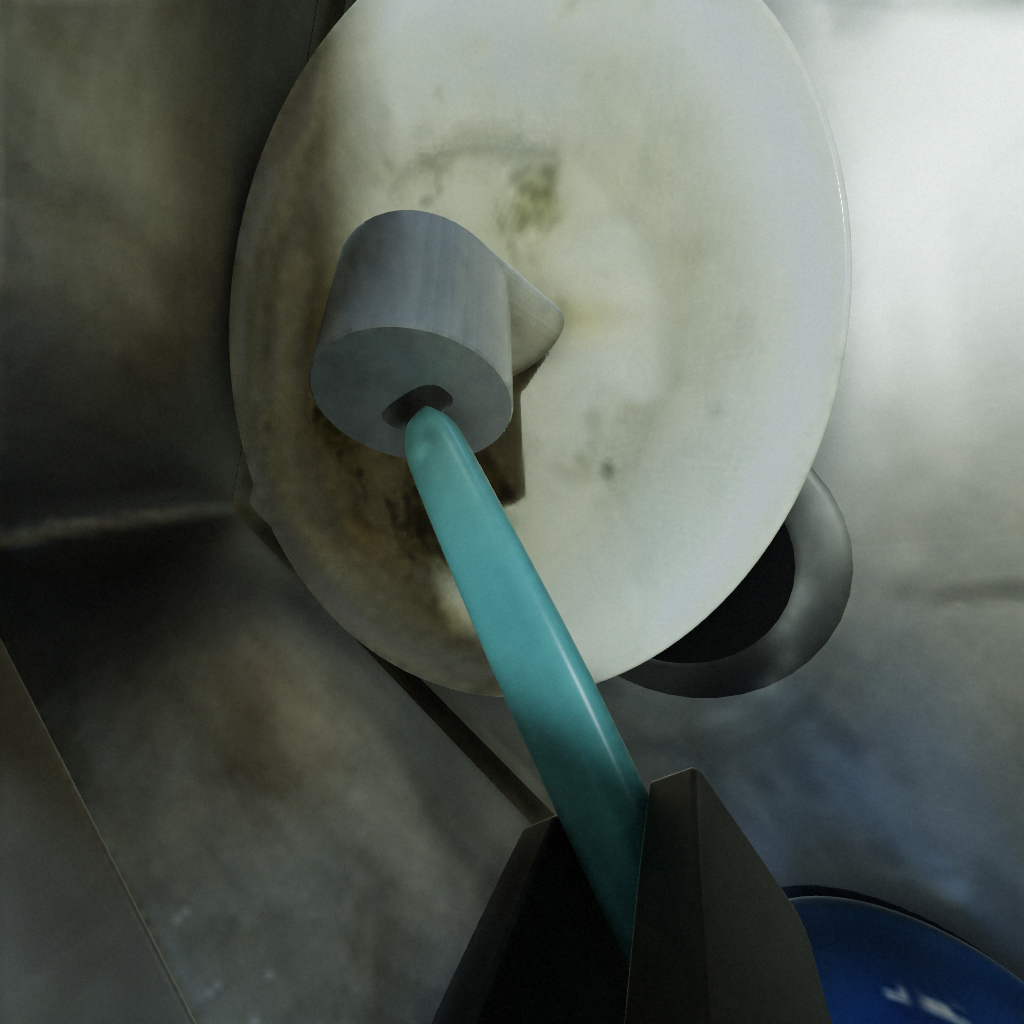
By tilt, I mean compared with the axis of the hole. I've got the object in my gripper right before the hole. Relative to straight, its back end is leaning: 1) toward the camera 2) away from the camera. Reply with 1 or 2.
1
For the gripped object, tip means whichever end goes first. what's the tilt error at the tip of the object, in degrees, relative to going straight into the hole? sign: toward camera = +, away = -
-9°
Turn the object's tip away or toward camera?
toward
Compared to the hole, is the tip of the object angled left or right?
Left.
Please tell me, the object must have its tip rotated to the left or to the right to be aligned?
To the right.
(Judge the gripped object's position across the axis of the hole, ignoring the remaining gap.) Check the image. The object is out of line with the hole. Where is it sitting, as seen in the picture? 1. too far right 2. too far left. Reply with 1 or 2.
1
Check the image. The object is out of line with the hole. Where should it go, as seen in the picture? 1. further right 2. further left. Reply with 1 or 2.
2
